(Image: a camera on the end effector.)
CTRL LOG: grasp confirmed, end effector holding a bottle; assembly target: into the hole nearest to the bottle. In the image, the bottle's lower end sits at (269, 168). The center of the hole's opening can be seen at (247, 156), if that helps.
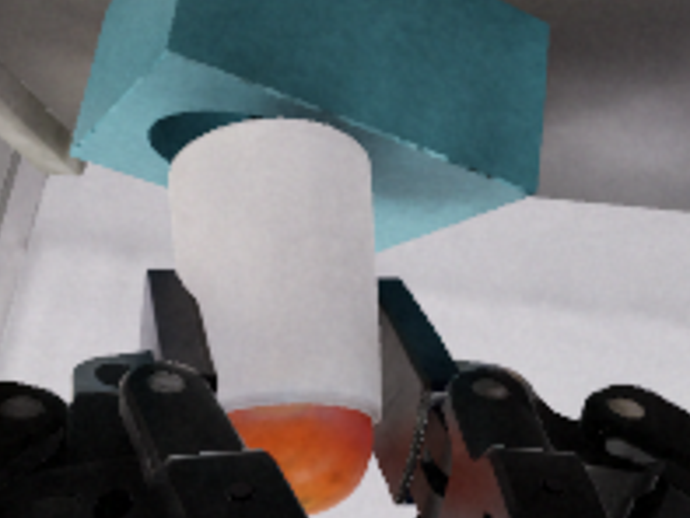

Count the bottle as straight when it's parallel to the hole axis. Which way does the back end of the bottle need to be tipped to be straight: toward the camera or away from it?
The back end needs to be tipped away from the camera.

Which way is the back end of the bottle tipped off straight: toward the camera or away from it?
The back end is tipped toward the camera.

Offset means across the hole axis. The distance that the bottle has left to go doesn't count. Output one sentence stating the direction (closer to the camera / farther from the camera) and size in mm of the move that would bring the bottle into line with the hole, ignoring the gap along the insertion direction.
Move it 11.6 mm farther from the camera.

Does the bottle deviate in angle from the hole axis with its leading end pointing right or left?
Left

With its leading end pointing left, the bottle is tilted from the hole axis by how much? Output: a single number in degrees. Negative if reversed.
13

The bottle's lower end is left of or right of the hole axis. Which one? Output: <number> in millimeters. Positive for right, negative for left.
4.2

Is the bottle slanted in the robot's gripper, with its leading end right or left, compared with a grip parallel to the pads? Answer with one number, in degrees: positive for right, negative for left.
0
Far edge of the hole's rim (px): (241, 190)
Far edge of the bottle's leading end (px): (262, 213)
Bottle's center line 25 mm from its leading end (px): (277, 304)
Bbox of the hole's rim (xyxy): [147, 110, 347, 195]
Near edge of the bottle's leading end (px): (276, 114)
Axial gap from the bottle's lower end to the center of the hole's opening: 5.9 mm
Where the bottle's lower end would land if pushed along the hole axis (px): (275, 136)
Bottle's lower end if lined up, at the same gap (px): (241, 185)
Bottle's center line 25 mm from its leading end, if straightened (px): (241, 307)
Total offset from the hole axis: 12.3 mm
